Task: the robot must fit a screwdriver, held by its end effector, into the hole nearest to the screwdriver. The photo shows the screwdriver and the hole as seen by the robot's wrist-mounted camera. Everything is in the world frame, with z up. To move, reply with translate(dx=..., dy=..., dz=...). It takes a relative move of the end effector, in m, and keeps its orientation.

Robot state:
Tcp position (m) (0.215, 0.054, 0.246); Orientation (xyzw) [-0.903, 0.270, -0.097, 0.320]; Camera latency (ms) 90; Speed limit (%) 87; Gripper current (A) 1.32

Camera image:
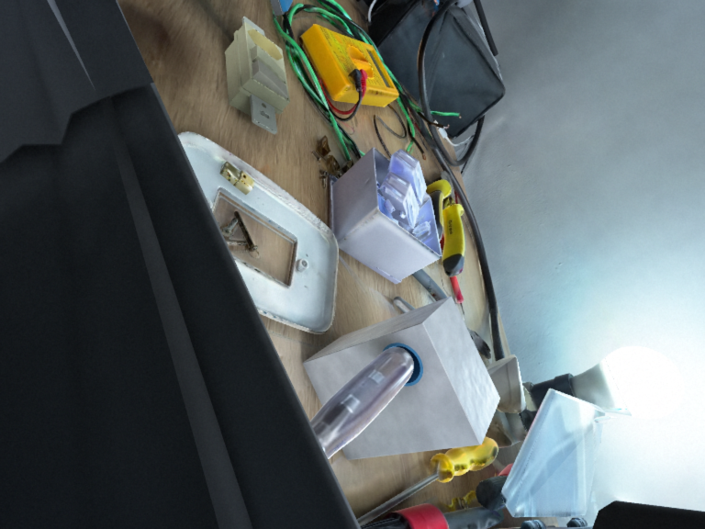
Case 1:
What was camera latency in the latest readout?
90 ms
